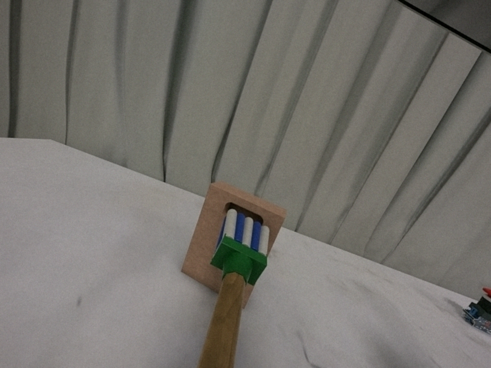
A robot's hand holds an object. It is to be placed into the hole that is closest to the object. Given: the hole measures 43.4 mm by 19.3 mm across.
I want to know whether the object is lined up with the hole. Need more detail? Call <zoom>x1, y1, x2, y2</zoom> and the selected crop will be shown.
<zoom>50, 108, 310, 368</zoom>
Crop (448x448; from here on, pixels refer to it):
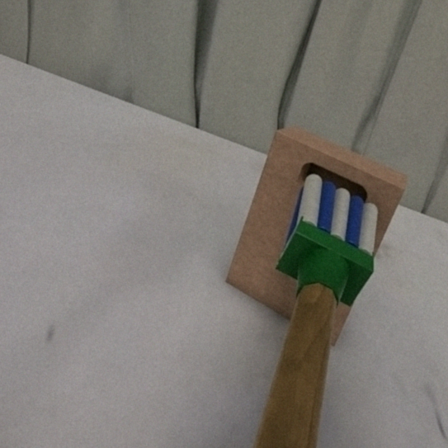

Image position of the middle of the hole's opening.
(331,188)

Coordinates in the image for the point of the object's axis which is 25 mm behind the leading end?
(332,227)

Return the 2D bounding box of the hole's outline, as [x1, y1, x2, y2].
[297, 162, 367, 213]

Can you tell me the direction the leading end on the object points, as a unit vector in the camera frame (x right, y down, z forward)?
[0.11, -0.27, 0.96]

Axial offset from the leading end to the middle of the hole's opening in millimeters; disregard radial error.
19.5 mm

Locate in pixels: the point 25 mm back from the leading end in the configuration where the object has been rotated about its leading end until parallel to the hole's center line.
(324,218)

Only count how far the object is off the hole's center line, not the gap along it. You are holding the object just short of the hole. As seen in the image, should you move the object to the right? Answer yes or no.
No

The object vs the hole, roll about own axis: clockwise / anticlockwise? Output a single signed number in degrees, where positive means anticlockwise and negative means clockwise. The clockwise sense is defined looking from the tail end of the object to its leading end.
-7

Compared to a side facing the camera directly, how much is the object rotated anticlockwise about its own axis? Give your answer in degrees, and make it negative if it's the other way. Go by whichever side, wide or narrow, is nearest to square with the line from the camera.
-16

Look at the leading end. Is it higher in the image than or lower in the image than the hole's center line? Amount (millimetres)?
0.3 mm lower

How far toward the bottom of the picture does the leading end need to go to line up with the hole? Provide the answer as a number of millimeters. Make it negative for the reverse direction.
-0.3

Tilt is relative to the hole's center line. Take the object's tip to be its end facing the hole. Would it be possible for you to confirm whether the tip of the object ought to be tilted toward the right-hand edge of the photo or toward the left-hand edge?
It ought to be tilted toward the right-hand edge.

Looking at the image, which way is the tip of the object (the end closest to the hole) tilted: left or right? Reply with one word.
left

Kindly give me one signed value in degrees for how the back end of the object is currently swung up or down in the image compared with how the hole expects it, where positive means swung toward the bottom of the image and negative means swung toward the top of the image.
+9°

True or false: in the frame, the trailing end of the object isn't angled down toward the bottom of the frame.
False
